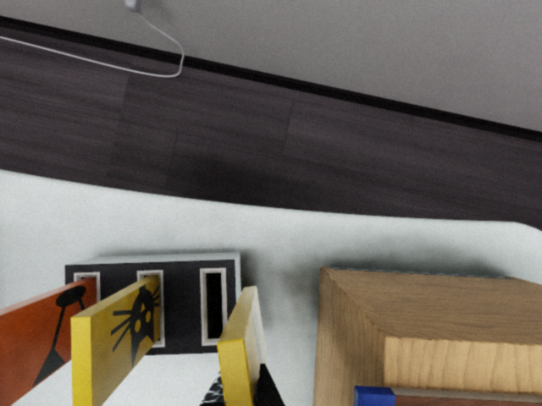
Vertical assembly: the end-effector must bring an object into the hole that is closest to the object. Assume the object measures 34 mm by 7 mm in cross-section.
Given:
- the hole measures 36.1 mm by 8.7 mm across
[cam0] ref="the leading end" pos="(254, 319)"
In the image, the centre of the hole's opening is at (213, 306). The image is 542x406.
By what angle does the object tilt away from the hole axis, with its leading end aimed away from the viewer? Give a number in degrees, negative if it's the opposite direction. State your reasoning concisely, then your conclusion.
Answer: If it were straight, the object would be seen about 18° from end-on
It's seen about 14° from end-on
Its rear end leans 18 - 14 = 4° toward the viewer, so its leading end points away from the viewer
So: 4

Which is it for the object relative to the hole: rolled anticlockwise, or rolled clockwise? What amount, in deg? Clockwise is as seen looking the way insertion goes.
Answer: Anticlockwise, 7 deg

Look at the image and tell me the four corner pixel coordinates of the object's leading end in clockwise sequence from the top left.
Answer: (243, 287), (256, 285), (266, 351), (252, 353)

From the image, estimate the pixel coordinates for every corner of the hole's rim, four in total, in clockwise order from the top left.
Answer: (203, 271), (222, 271), (224, 341), (205, 342)

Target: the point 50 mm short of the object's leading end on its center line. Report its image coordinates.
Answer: (249, 352)

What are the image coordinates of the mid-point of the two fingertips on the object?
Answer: (247, 381)

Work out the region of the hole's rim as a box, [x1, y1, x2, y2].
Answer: [203, 271, 224, 342]

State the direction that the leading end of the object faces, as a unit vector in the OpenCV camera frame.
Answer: [-0.01, 0.10, 0.99]

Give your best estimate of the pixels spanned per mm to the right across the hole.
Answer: 1.9

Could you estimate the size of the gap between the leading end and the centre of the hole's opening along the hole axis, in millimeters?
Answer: 5.9 mm

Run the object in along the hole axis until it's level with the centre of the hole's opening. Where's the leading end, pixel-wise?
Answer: (255, 315)
